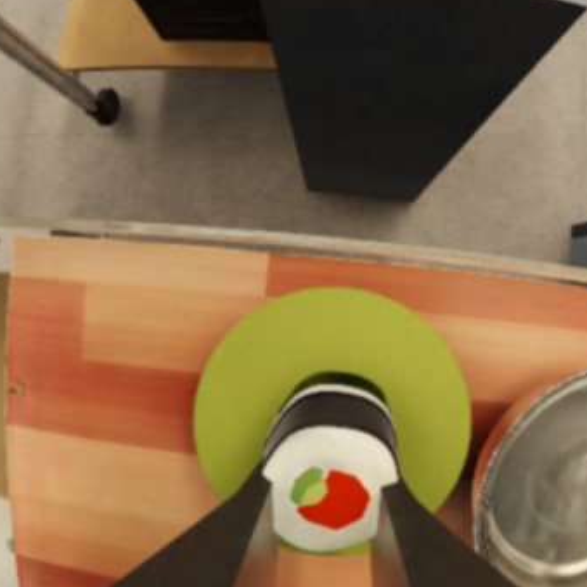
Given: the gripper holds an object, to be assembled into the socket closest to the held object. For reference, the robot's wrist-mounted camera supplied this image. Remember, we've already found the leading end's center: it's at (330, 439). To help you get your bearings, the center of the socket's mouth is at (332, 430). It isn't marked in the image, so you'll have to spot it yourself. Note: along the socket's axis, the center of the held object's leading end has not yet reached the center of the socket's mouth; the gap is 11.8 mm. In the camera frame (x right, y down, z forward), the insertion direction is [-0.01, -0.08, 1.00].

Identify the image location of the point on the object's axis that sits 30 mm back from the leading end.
(326, 496)
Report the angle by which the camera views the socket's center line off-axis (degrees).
13.9°
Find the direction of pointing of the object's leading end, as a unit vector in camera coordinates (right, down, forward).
[0.02, -0.26, 0.97]
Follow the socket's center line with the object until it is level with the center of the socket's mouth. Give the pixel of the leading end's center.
(331, 429)
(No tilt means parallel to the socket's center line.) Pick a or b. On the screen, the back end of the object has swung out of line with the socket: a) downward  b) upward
a
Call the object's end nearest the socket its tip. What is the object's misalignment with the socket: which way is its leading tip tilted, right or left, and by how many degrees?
Right, 1.7 degrees
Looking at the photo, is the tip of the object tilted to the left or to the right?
To the right.
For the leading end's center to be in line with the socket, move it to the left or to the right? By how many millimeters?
Right, 0.4 mm
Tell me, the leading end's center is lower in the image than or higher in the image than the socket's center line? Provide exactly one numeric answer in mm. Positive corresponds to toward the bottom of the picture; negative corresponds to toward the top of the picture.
-0.2
